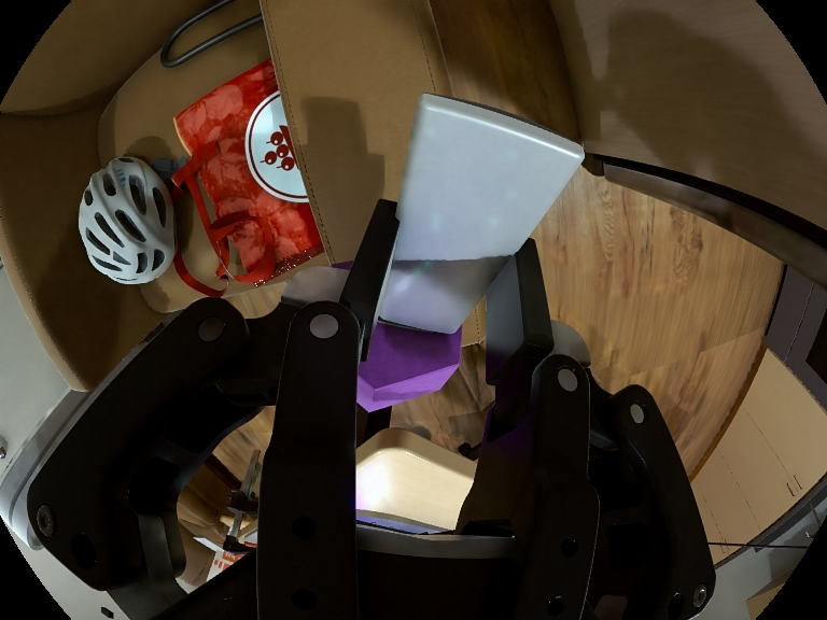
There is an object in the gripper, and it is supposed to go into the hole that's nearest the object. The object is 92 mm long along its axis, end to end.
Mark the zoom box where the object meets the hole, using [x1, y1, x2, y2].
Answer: [210, 60, 570, 420]
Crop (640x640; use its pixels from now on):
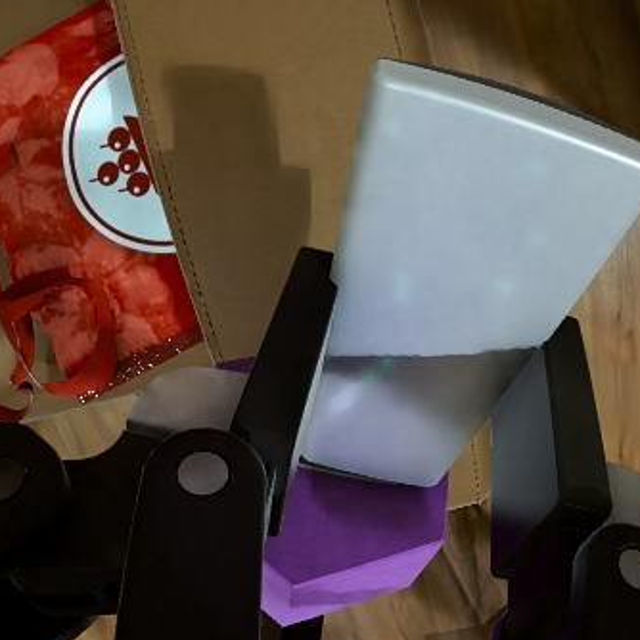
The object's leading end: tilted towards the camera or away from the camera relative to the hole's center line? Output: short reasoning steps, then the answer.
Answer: If it were straight, the object would be seen about 34° from end-on
It's seen about 25° from end-on
Its back end leans 34 - 25 = 9° towards the camera, so its leading end points away from the camera
Answer: away
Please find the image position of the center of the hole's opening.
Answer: [322, 445]
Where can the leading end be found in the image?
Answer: [370, 462]
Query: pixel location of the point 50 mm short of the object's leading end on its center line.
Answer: [427, 336]
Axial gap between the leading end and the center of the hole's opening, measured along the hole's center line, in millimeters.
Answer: 1.1 mm
